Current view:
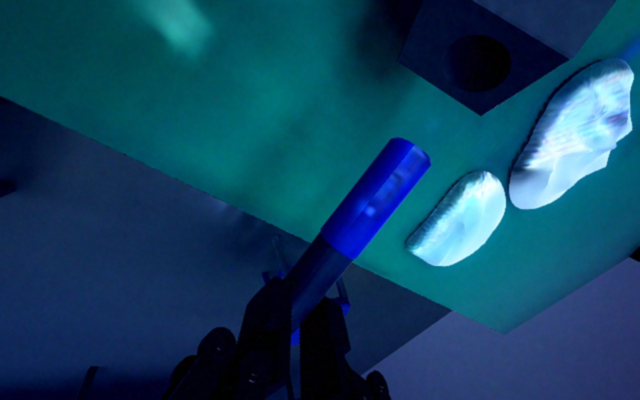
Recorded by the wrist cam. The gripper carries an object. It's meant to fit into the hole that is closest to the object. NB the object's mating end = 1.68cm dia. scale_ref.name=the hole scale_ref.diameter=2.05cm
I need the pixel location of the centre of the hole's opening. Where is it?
(472, 66)
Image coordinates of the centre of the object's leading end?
(411, 150)
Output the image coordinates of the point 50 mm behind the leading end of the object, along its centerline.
(326, 257)
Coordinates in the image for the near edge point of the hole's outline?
(493, 38)
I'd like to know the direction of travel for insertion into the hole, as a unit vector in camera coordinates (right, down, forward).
[0.60, -0.80, 0.00]
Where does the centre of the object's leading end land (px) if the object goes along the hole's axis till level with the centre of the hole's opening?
(466, 77)
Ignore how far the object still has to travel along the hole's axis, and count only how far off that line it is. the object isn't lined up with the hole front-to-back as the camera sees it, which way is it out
back, away from the camera
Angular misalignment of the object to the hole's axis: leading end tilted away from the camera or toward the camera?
Toward
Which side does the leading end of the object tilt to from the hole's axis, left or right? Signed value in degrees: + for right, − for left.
1
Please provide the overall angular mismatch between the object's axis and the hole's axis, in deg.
10°
